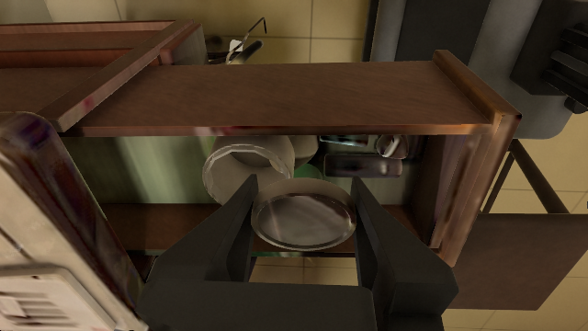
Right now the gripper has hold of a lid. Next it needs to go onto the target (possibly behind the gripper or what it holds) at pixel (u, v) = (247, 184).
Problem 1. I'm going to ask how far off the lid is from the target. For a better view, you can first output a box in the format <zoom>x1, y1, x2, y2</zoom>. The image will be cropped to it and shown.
<zoom>100, 30, 390, 320</zoom>
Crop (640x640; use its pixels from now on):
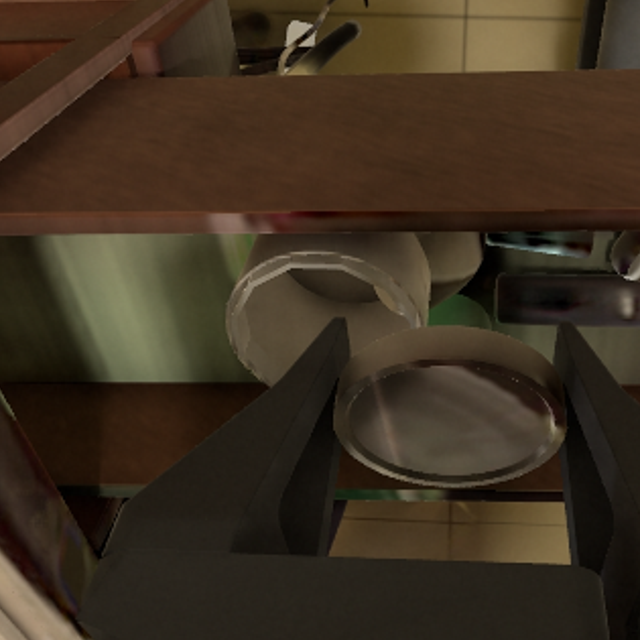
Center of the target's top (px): (325, 339)
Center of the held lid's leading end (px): (449, 398)
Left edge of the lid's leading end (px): (337, 386)
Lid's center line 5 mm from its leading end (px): (449, 416)
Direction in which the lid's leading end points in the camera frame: [0.04, -0.73, 0.68]
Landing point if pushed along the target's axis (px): (450, 359)
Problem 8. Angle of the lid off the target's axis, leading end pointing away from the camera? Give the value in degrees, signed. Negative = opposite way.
-9.9
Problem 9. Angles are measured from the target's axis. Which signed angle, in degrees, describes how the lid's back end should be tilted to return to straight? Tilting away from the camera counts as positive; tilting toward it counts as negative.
-9.9°
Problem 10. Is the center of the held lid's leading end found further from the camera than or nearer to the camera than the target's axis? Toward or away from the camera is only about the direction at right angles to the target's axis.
Further
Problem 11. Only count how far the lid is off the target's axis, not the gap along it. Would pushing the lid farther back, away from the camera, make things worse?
Yes
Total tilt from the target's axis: 10.0°
